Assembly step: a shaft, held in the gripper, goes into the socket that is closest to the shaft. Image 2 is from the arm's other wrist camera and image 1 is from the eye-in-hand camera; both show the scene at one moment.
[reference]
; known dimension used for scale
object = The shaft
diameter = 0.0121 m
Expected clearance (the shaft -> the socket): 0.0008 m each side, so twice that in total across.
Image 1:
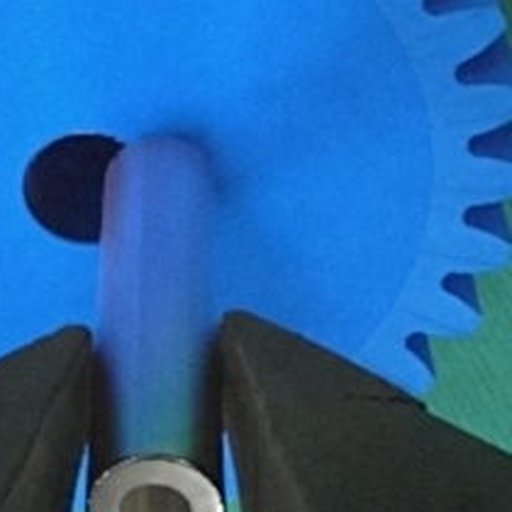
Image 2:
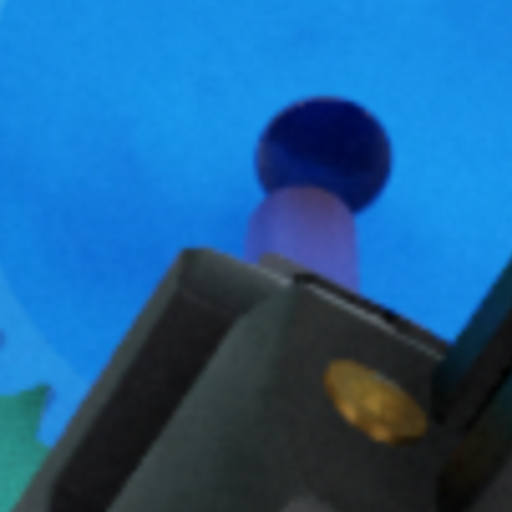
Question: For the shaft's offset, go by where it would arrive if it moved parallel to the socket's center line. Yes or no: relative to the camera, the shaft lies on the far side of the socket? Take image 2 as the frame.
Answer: Yes
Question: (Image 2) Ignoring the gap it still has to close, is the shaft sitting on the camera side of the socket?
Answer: No
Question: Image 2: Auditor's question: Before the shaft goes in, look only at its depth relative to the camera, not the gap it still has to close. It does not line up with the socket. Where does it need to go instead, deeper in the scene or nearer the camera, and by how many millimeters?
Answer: Nearer the camera, 7.9 mm
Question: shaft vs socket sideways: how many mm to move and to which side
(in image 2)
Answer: 2.8 mm, right
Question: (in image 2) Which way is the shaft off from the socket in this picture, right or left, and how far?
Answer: Left, 2.8 mm
